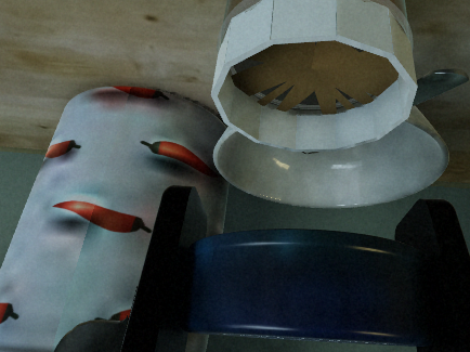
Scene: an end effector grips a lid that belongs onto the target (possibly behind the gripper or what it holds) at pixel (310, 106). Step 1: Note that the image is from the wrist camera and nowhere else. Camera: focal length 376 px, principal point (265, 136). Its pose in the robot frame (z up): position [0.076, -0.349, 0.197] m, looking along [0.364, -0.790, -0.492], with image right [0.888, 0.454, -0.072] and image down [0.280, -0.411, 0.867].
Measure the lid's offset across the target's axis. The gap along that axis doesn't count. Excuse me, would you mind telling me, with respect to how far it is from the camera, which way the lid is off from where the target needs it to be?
Too far from the camera

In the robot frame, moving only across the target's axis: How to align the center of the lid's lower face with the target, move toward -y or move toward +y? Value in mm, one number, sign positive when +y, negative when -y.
+15

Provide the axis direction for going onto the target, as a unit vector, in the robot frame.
[0.00, 0.00, -1.00]

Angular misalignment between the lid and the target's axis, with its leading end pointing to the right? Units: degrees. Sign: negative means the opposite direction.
-1

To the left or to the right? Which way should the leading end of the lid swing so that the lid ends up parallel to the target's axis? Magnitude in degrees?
Right, 1°

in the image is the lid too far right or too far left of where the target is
too far left

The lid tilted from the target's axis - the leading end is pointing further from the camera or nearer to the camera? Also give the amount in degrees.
Nearer, 1°

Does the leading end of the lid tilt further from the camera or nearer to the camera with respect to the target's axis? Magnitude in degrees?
Nearer, 1°

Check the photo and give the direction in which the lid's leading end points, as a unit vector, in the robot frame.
[-0.02, 0.00, -1.00]
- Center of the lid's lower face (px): (302, 259)
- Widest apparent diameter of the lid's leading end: 236 px
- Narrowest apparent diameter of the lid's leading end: 48 px
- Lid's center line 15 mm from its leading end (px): (302, 333)
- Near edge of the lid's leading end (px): (302, 228)
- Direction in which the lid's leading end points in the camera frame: [0.05, -0.88, 0.48]
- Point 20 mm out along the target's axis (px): (309, 188)
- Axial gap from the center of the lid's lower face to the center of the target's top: 31 mm
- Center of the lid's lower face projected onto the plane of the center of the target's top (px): (305, 142)
